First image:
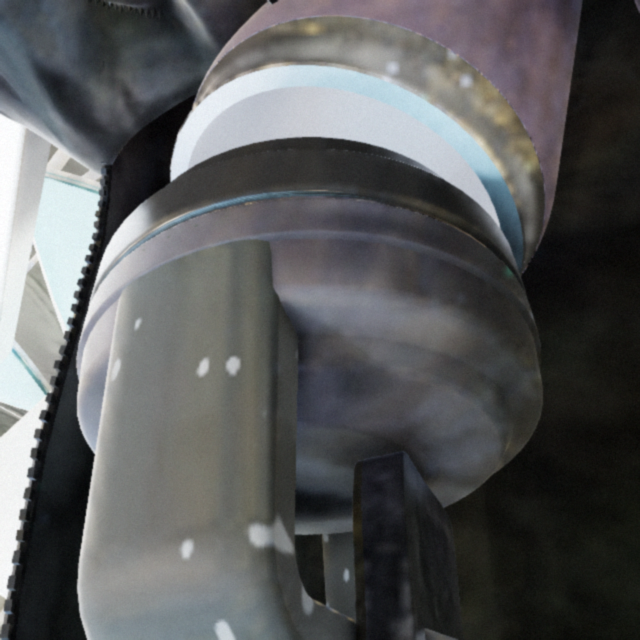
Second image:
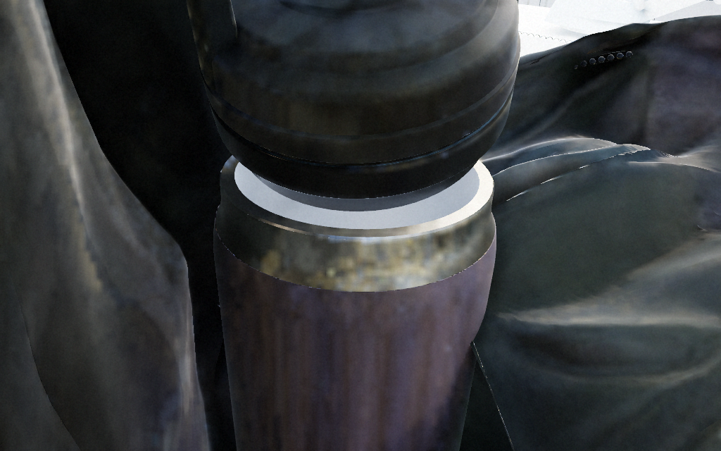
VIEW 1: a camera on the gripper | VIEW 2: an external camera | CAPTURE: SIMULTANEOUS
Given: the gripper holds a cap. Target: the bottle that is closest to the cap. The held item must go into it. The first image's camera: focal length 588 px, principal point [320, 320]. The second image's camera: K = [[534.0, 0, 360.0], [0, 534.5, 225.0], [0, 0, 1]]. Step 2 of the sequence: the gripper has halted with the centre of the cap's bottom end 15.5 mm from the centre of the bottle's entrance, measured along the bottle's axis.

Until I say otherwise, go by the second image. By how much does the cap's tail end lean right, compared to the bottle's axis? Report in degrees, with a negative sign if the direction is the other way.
-4

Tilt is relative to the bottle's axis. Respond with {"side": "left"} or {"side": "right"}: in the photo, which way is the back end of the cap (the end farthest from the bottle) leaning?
{"side": "left"}

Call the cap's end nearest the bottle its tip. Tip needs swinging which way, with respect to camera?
Toward the camera.

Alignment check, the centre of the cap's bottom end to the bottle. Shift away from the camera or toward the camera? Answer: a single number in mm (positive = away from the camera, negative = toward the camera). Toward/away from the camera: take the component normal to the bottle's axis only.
-0.2

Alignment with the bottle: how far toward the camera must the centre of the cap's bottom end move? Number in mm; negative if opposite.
0.2
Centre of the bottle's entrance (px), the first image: [334, 242]
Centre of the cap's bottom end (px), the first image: [308, 288]
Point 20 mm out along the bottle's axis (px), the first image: [302, 307]
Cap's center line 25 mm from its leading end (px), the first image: [311, 396]
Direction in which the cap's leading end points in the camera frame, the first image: [-0.03, -0.78, 0.63]
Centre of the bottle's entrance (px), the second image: [357, 169]
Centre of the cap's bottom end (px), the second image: [362, 117]
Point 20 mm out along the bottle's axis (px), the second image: [360, 101]
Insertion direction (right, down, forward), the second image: [-0.04, 0.87, 0.49]
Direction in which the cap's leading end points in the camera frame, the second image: [0.04, 0.64, 0.76]
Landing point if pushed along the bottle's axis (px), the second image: [360, 169]
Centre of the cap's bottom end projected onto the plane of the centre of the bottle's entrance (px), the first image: [333, 239]
